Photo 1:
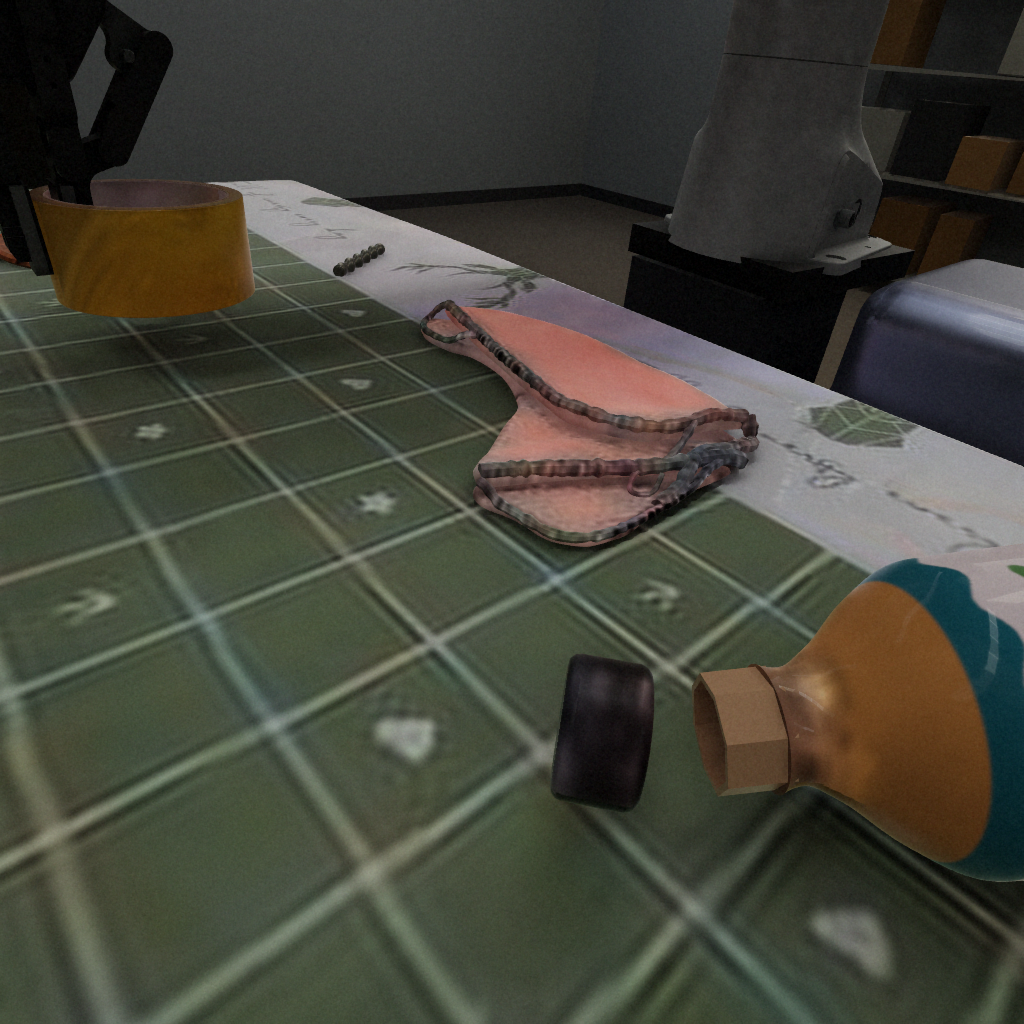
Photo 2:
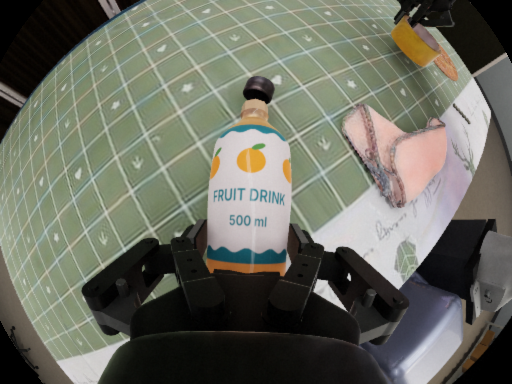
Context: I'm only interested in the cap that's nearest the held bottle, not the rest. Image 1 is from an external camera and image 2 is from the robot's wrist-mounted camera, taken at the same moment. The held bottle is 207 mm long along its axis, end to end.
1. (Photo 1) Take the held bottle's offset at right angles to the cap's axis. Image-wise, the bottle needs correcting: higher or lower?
Lower
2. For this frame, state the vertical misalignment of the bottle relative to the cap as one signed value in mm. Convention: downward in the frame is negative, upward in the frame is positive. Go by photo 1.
+3.1 mm
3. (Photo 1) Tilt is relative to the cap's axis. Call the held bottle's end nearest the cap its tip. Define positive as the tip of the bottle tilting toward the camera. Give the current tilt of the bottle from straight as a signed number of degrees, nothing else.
2
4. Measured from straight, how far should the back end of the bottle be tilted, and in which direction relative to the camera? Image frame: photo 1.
2°, toward the camera
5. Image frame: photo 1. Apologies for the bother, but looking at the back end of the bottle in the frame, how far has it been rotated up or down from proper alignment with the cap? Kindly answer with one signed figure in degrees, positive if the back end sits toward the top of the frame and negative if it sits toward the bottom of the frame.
+16°
